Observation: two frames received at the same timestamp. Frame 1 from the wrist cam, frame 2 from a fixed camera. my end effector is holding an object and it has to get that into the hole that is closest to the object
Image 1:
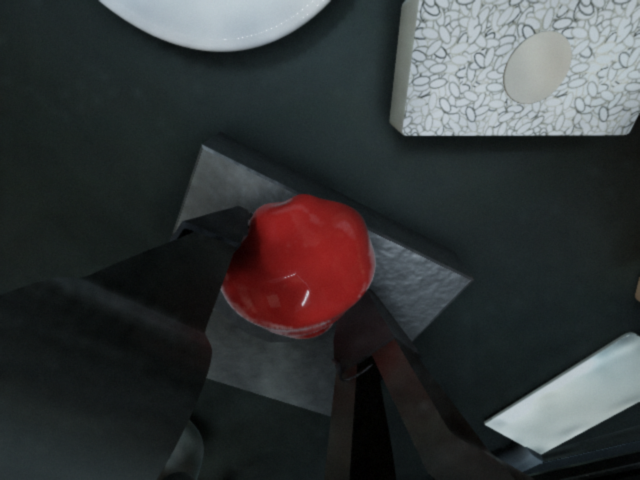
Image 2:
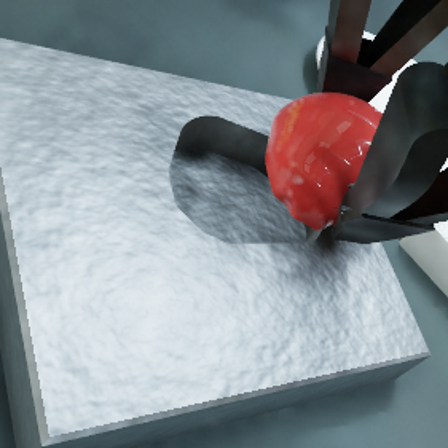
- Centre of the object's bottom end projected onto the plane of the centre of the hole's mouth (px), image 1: [301, 252]
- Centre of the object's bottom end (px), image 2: [329, 177]
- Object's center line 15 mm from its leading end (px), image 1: [302, 291]

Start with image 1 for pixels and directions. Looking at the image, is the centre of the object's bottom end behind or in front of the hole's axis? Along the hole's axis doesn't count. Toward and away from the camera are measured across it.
In front

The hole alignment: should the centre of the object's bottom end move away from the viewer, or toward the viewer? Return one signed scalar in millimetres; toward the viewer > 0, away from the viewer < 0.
-23.4

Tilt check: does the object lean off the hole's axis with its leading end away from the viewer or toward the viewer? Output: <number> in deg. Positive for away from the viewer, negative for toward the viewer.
+2

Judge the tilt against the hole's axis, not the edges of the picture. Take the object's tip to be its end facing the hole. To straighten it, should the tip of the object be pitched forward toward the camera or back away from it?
The tip should be pitched forward toward the camera.
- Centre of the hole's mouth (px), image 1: [272, 295]
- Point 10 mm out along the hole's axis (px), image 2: [266, 165]
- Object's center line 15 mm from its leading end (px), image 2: [355, 153]

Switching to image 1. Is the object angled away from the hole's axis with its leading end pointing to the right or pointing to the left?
Left
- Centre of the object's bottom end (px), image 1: [300, 265]
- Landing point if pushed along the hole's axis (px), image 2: [316, 191]
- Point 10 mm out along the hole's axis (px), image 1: [269, 312]
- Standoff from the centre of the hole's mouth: 8.5 mm
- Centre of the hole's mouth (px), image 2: [252, 184]
